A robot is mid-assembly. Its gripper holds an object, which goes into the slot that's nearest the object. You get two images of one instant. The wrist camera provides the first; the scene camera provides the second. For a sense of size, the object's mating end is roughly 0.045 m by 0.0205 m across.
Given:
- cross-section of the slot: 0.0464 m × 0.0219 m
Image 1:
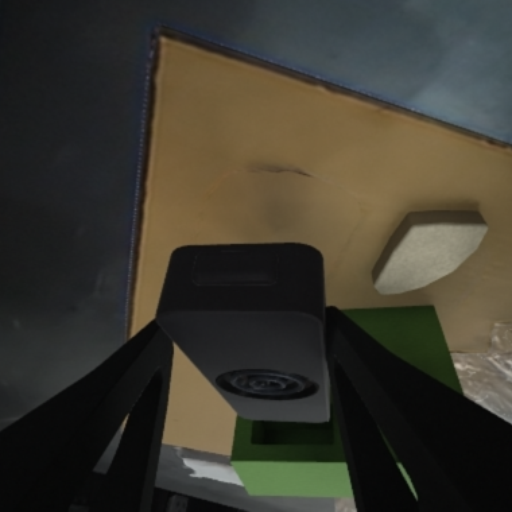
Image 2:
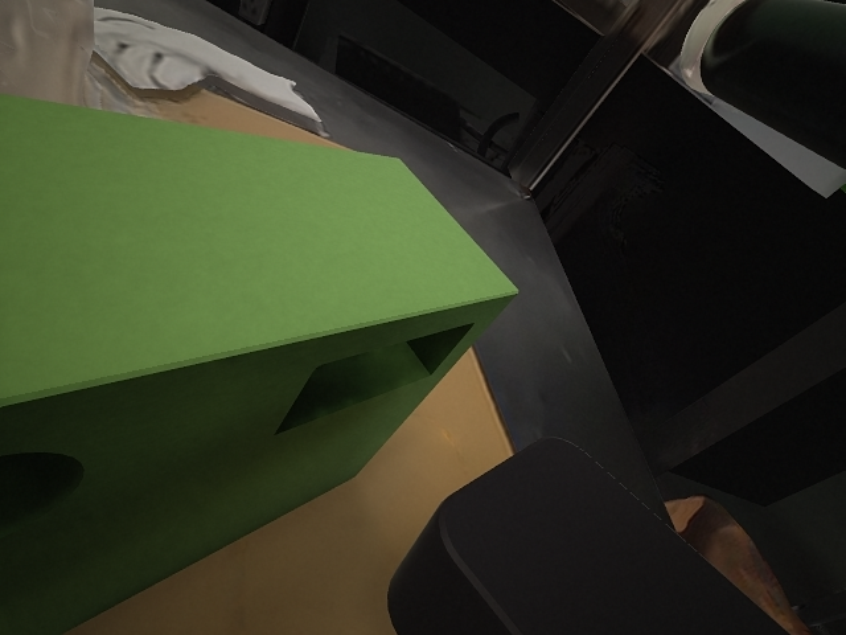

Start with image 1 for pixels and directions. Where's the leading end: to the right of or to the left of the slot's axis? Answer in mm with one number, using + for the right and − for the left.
0.3
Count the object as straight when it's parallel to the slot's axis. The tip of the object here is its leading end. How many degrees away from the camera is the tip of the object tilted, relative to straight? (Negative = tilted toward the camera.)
14°
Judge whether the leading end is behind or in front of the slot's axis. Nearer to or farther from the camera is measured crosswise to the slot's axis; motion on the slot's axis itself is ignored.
In front
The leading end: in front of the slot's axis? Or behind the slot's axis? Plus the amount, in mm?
1.7 mm in front
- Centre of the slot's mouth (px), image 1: [292, 423]
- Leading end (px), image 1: [286, 400]
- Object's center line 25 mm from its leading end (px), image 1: [280, 387]
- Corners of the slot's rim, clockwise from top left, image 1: [254, 404], [332, 403], [334, 444], [249, 444]
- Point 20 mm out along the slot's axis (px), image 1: [287, 406]
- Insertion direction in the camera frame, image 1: [0.16, 0.78, 0.61]
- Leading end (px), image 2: [475, 493]
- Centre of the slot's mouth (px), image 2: [387, 372]
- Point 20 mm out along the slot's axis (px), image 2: [442, 451]
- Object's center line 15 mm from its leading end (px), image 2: [537, 561]
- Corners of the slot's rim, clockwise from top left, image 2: [315, 366], [477, 321], [431, 375], [274, 435]
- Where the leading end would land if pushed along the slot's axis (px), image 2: [387, 368]
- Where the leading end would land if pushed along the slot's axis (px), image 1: [293, 426]
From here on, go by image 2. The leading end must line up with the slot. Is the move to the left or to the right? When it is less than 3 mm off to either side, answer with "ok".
ok
